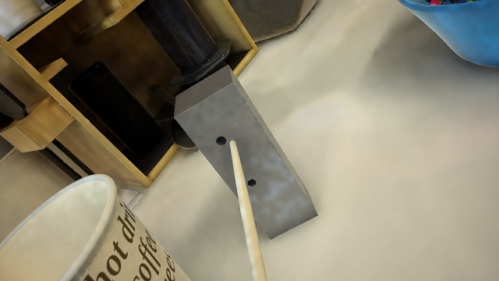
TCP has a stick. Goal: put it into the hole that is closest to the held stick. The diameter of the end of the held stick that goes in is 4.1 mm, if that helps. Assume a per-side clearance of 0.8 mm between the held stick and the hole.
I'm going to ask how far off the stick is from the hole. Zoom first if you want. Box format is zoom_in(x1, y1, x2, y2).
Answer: zoom_in(160, 90, 260, 190)
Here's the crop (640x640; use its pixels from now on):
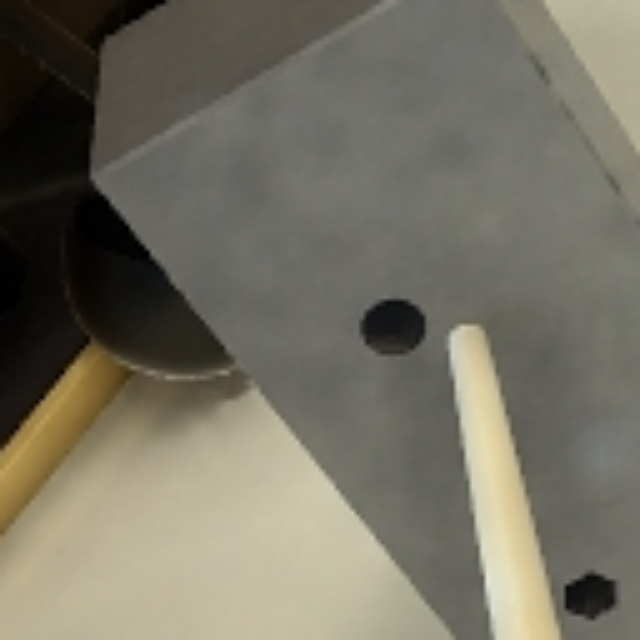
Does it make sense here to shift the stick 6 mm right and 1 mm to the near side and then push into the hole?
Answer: No. That move goes the wrong way. Tilt the stick's tail end 8° to the near side, pivoting on its leading end. Move the stick 6 mm left and 1 mm to the near side. Then guide it straight in.
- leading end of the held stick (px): (466, 336)
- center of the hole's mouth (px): (393, 327)
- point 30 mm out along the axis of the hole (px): (419, 526)
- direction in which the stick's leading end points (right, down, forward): [-0.16, -0.61, 0.77]
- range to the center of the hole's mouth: 20.5 cm
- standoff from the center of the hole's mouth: 1 mm
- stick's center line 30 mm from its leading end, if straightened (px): (502, 537)
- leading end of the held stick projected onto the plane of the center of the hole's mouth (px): (465, 328)
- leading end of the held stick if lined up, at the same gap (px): (394, 335)
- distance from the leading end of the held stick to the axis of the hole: 6 mm
